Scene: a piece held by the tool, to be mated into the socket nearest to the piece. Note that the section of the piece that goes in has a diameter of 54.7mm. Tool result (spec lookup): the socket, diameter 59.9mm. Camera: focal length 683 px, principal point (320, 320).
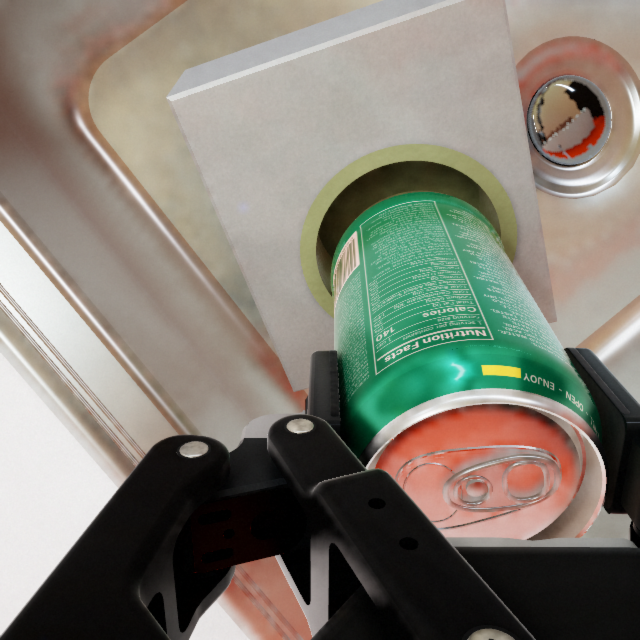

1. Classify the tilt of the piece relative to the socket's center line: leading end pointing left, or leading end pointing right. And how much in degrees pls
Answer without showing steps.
right, 0.7°

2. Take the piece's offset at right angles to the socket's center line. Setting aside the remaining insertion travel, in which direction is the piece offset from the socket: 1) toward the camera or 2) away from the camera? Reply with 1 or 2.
2

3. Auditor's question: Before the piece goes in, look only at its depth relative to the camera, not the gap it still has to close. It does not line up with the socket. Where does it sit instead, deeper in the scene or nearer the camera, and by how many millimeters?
Deeper in the scene, 4.1 mm

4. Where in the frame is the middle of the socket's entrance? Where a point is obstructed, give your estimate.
(408, 250)

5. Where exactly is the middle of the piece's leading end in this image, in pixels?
(414, 265)

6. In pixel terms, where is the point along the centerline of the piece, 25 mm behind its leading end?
(425, 303)

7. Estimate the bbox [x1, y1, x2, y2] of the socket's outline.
[315, 160, 500, 328]

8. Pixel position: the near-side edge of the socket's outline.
(383, 165)

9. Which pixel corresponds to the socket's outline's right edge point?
(499, 222)

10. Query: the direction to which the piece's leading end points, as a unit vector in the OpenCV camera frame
[0.00, -0.52, 0.85]

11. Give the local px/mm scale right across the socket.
3.1

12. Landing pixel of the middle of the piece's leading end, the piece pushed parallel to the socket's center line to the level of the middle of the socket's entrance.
(413, 260)

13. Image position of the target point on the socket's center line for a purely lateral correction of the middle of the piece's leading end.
(409, 254)

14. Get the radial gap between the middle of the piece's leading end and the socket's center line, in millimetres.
4.2 mm
